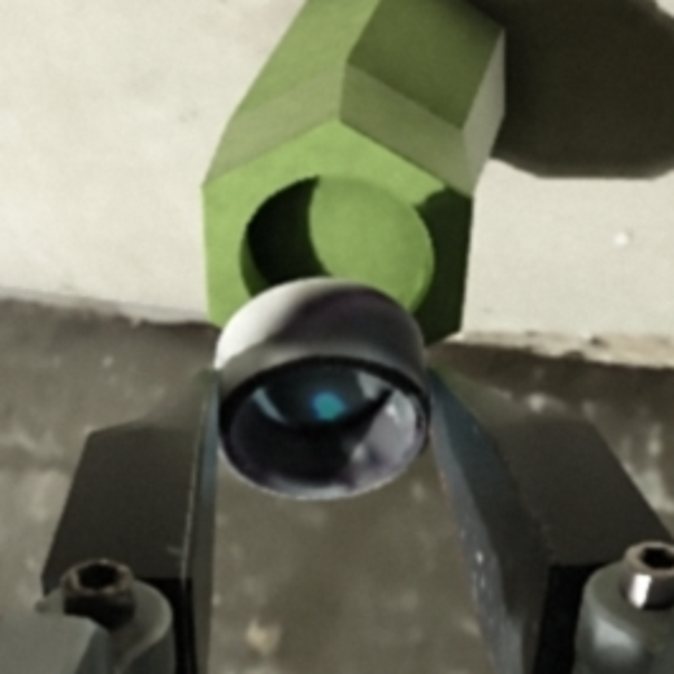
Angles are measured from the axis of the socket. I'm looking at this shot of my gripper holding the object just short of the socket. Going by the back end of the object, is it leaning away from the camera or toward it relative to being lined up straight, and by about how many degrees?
Away from the camera, 11°
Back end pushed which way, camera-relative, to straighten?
Toward the camera.
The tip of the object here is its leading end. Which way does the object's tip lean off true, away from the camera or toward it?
Toward
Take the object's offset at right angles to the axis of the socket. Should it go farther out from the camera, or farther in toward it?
Farther in toward the camera, 5.1 mm.
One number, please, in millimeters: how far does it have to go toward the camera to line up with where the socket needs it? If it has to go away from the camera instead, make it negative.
+5.1 mm
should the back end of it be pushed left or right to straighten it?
left
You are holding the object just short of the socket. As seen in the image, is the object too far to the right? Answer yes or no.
No
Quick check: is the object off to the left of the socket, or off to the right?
It's off to the left.
